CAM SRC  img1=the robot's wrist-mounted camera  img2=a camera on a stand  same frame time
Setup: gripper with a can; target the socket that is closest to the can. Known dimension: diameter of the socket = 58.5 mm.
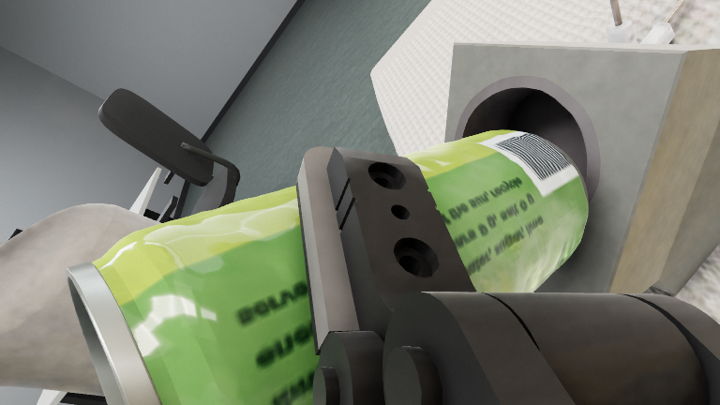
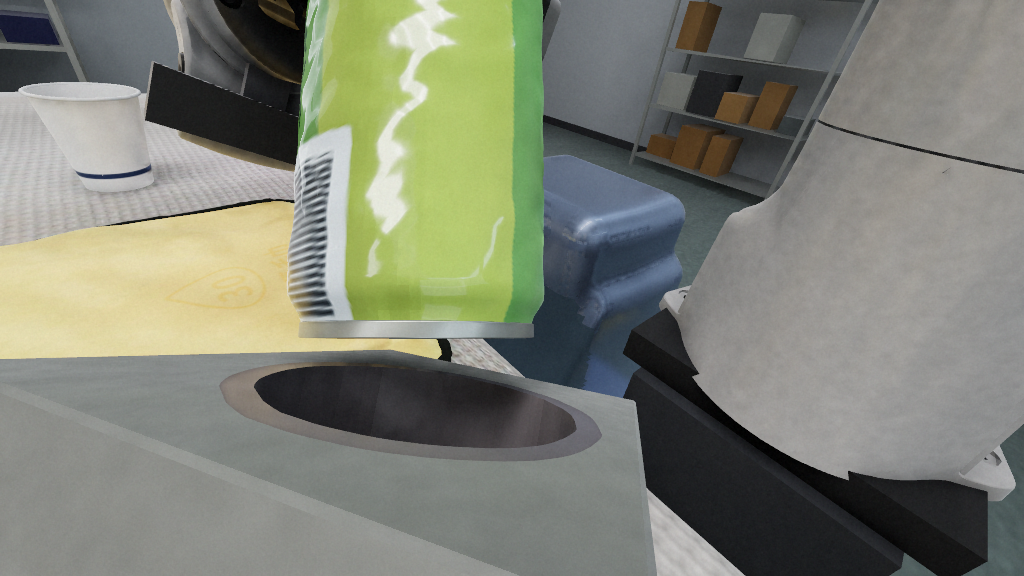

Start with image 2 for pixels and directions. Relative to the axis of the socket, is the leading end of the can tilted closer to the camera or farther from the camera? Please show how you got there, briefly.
If it were straight, the can would be seen about 86° from end-on
It's seen about 89° from end-on
Its back end leans 89 - 86 = 3° farther from the camera, so its leading end points closer to the camera
Final answer: closer

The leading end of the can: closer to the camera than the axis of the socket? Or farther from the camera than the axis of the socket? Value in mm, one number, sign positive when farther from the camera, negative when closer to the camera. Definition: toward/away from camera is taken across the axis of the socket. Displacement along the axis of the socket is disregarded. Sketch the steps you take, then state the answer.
Image 2: leading end at (423, 337), socket at (428, 395)
Image 1: leading end at (516, 198), socket at (514, 159)
Let g be the gap along the axis, d the offset away from image 2's camera, and s the offset to the right in image 2
s ≈ -3.3 mm
In image 2 it looks 12.7 mm out along the axis: 0.98 g + 0.2 d = 12.7
In image 1 it looks 14.8 mm across the axis (down is positive): 1.0 d - 0.01 s = 14.8
Solving: g = 9.9 mm, d = 14.8 mm
Final answer: 14.8

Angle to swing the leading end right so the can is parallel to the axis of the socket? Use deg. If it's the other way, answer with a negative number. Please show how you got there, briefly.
Leading end at (423, 337)
50 mm back along its center line: (429, 136)
If it were straight, that would be at (461, 136)
The difference has a component of 32.1 px left
At about 4.14 px/mm, that's 32.1 / 4.14 = 7.8 mm
Its back end leans asin(7.8 / 50) = 9° that way, so its leading end points right
Final answer: -9

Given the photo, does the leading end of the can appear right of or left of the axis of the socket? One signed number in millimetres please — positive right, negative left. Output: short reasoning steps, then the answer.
Leading end at (423, 337), socket at (428, 395)
Gap along the axis ≈ 9.9 mm
Pushed straight in, it lands at (415, 379)
Its miss has a component of 15.7 px left
Scale that way ≈ 4.74 px/mm
Offset = 15.7 / 4.74 = 3.3 mm
Final answer: -3.3
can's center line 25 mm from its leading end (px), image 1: (483, 216)
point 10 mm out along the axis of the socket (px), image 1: (499, 164)
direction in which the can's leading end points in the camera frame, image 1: [0.72, -0.26, 0.65]
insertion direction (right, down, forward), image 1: [0.82, -0.23, 0.52]
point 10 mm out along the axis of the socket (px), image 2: (438, 344)
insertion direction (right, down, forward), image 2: [-0.16, 0.98, -0.09]
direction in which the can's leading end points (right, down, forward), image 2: [0.00, 0.99, -0.12]
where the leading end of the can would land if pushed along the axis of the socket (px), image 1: (530, 193)

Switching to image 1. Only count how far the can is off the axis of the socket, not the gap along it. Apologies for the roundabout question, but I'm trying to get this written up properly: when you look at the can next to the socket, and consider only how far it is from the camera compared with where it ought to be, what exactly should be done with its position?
Move it farther from the camera

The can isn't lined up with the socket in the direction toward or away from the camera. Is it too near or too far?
Too near
